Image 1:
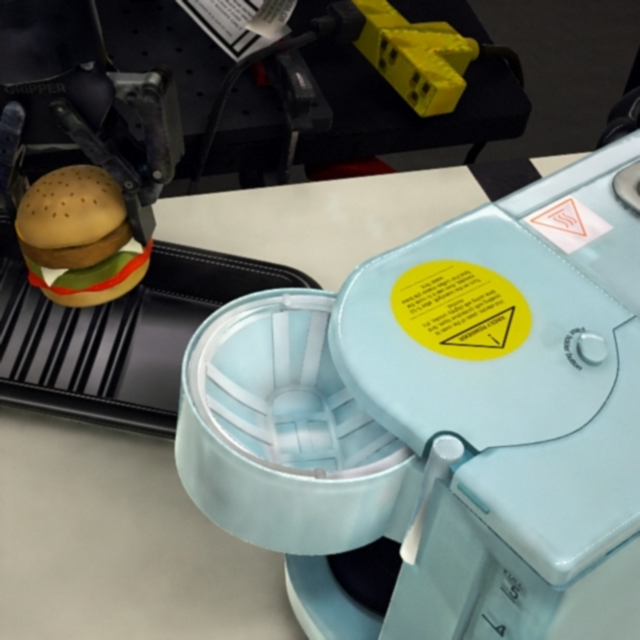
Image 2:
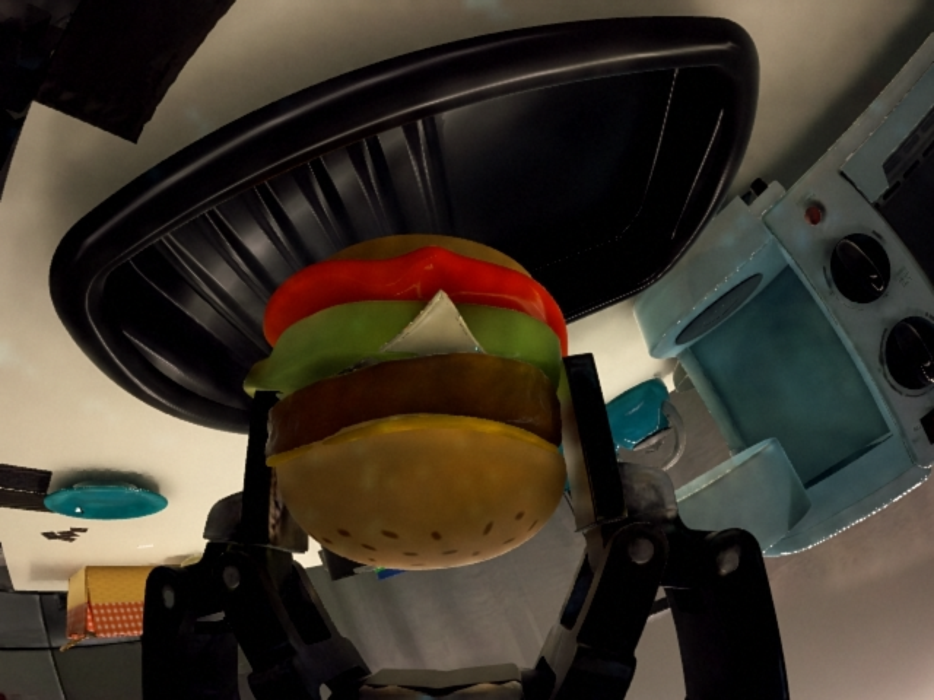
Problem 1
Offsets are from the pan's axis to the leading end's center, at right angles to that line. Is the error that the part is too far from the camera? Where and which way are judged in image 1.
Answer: Yes

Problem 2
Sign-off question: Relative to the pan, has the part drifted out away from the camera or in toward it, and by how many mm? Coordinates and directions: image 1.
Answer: Out away from the camera, 18.8 mm

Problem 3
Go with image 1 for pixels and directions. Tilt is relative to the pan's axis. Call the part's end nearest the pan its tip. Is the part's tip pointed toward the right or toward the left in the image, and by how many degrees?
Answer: Toward the right, 17°

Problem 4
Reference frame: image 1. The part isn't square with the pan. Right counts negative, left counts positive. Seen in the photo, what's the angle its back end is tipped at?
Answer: 17°

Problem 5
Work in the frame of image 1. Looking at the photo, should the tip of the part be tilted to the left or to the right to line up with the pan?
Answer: To the left.

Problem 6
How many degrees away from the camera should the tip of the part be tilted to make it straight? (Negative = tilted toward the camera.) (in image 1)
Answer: 6°

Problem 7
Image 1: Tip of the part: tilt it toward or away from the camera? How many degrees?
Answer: Away, 6°

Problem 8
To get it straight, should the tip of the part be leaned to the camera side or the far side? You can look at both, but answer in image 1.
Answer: Lean it 6° to the far side.

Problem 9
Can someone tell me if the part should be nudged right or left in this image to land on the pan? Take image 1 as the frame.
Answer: It should be nudged right.

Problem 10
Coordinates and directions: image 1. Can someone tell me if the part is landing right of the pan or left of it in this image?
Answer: It's landing left of it.
